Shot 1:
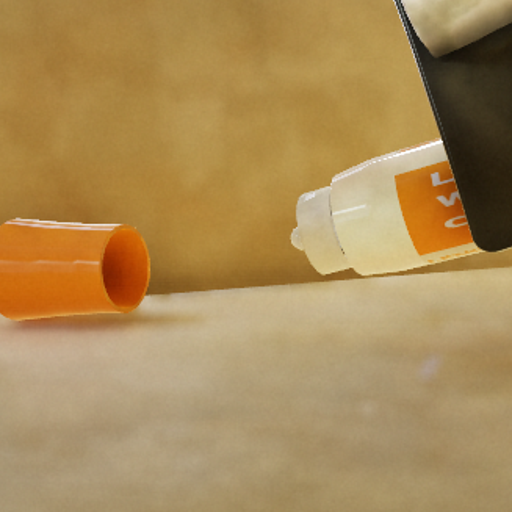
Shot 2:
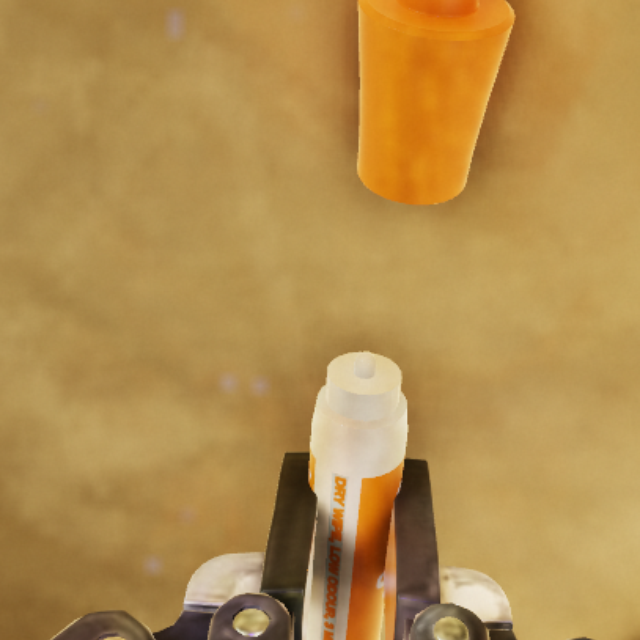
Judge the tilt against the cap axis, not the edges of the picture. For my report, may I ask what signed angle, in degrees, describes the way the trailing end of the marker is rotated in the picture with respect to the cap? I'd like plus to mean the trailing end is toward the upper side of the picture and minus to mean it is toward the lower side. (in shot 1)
+13°

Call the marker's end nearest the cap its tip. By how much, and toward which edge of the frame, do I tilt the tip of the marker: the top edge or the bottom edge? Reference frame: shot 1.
13° toward the top edge

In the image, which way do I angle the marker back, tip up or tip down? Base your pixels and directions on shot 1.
Tip up

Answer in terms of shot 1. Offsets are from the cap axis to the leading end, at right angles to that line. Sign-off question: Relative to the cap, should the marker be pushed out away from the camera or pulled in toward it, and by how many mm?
Out away from the camera, 3.7 mm

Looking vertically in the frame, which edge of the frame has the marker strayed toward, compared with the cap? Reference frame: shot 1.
The top edge

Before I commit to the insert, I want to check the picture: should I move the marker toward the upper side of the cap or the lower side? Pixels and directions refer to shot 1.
Move it toward the lower side in the picture.

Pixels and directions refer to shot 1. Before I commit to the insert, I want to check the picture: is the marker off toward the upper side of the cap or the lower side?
It's off toward the upper side in the picture.
